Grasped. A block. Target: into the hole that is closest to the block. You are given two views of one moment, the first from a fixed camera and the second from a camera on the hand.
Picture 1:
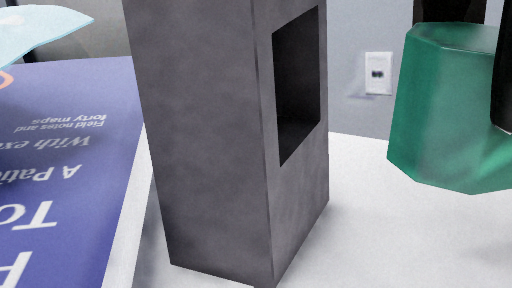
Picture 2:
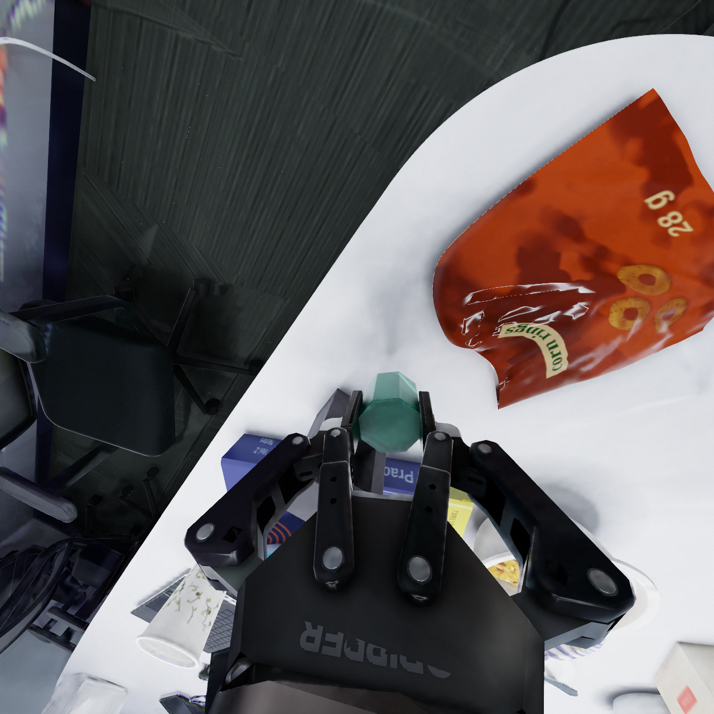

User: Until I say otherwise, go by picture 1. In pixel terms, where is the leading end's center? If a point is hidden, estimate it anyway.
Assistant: (400, 92)
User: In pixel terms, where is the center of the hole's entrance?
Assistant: (299, 83)
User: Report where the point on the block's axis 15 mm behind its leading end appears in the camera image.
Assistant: (450, 100)
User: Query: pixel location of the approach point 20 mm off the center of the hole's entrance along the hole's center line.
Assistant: (359, 87)
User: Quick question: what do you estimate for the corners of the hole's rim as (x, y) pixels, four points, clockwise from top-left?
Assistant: (271, 33), (318, 3), (320, 120), (279, 168)
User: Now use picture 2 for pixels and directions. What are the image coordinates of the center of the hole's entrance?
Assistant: (352, 455)
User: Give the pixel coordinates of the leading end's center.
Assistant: (373, 427)
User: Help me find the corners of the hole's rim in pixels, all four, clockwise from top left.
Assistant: (336, 422), (376, 447), (370, 494), (321, 465)
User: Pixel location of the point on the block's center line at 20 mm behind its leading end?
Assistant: (391, 408)
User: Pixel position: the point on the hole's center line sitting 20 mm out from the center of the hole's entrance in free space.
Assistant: (367, 440)
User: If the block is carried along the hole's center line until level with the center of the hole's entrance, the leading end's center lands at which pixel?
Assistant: (349, 452)
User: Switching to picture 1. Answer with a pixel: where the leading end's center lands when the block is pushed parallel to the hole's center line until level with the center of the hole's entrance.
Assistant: (302, 84)
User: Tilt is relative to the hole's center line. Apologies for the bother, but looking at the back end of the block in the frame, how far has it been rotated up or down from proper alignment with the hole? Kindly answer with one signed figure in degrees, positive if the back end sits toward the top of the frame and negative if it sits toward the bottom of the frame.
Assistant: -5.4°
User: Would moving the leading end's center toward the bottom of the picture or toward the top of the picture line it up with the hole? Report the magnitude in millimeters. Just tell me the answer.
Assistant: 0.2 mm up
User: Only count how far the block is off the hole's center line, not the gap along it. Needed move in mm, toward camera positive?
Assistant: 3.2 mm
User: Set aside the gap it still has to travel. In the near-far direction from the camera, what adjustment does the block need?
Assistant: Move it nearer the camera.
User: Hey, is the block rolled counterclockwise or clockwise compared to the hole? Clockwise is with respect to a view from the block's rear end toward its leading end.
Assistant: clockwise
